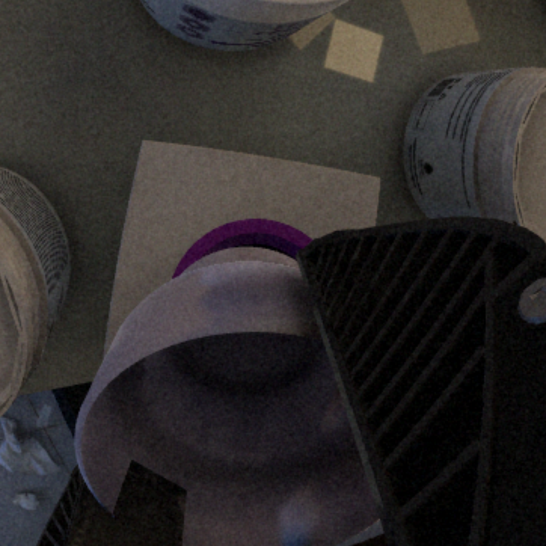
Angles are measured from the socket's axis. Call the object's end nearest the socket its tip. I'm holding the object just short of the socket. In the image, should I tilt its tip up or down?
Down
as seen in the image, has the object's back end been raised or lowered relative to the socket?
it's been lowered.
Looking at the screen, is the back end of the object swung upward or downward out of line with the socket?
downward
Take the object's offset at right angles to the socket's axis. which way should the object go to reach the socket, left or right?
right
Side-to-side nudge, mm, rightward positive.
3.1 mm
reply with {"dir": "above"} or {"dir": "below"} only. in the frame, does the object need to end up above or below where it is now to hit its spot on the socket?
{"dir": "above"}
